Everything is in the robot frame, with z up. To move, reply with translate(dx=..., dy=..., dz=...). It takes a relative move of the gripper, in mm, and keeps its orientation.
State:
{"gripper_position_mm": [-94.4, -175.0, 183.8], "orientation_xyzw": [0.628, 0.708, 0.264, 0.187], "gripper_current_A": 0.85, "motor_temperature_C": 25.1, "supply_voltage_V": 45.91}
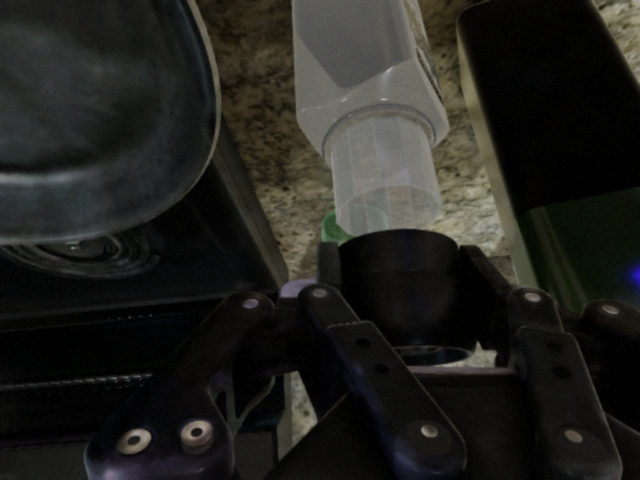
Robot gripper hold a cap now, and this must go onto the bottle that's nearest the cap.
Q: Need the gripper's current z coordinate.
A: 183.8 mm

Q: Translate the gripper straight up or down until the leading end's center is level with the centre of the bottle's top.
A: translate(dx=0.0, dy=0.0, dz=-15.3)

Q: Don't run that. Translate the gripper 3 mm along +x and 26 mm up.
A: translate(dx=3.0, dy=0.0, dz=26.0)
